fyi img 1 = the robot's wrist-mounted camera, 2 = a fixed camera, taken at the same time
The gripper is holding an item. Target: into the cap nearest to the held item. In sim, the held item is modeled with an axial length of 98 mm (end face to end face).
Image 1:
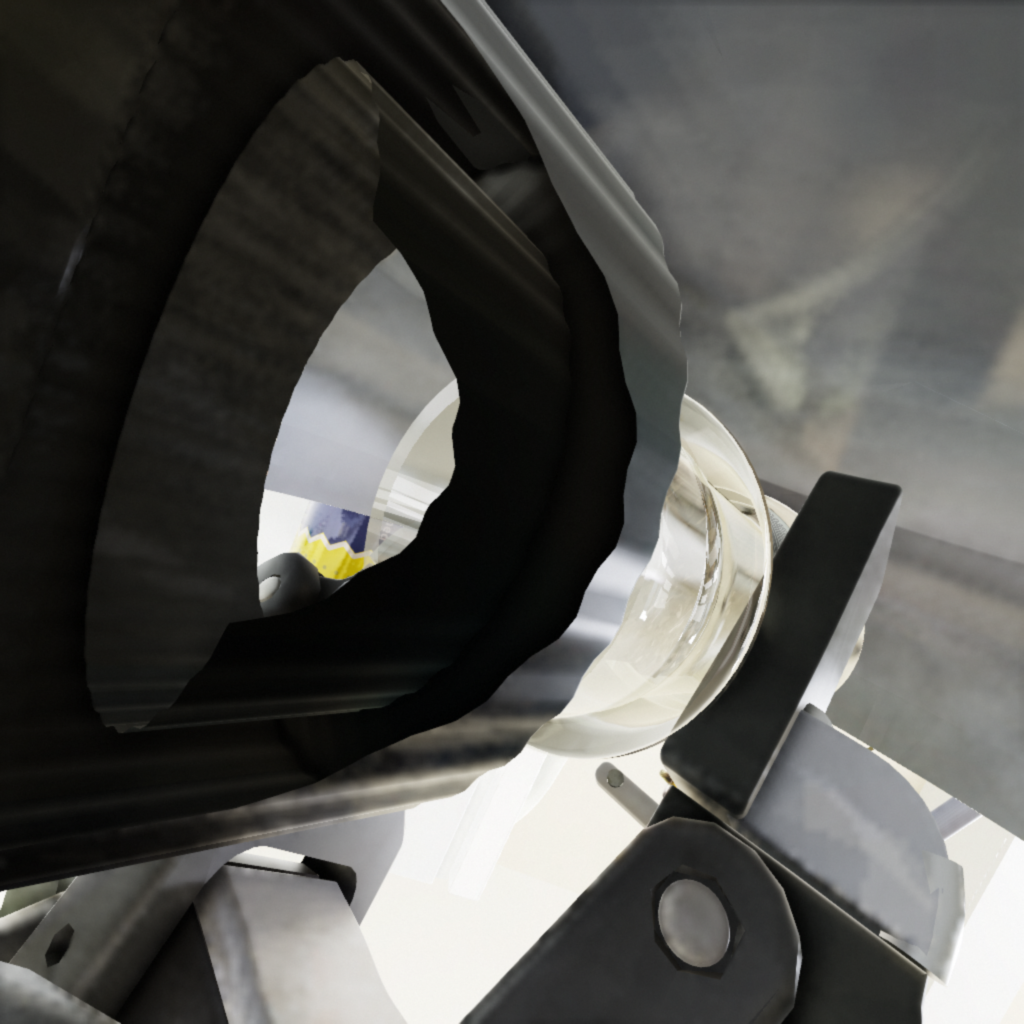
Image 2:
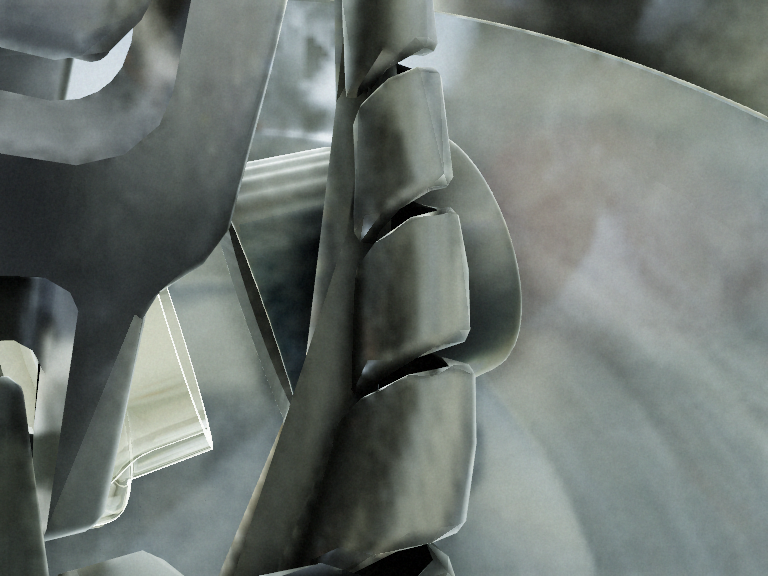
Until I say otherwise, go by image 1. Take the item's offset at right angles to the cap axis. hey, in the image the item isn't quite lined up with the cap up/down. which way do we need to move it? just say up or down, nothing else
up
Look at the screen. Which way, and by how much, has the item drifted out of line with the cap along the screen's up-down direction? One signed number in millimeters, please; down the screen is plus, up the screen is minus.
+3 mm
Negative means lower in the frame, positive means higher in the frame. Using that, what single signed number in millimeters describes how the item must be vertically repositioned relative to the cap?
+3 mm
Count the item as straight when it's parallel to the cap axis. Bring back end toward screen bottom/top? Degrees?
Toward screen top, 2°
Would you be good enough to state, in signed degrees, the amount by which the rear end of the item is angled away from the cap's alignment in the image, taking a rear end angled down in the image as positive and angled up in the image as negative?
+2°
